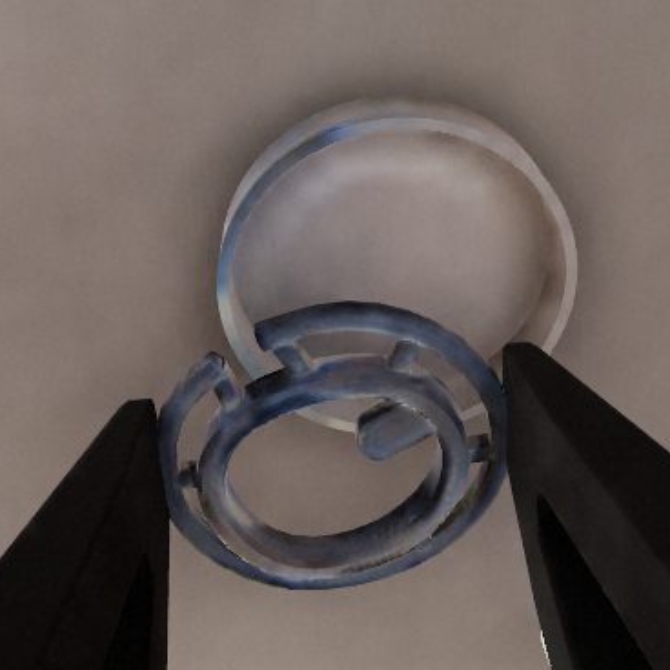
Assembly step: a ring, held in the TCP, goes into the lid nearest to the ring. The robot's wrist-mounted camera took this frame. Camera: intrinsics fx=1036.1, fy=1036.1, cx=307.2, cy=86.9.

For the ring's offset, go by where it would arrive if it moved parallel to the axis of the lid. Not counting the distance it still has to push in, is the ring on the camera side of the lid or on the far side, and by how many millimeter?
On the far side, 2 mm.

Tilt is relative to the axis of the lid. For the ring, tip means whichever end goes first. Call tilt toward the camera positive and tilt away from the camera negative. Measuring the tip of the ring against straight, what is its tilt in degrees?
+6.5°

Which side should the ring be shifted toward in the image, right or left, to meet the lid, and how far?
Right, 11 mm

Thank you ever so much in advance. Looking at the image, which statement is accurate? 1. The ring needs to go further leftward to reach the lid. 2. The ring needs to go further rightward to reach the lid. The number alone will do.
2
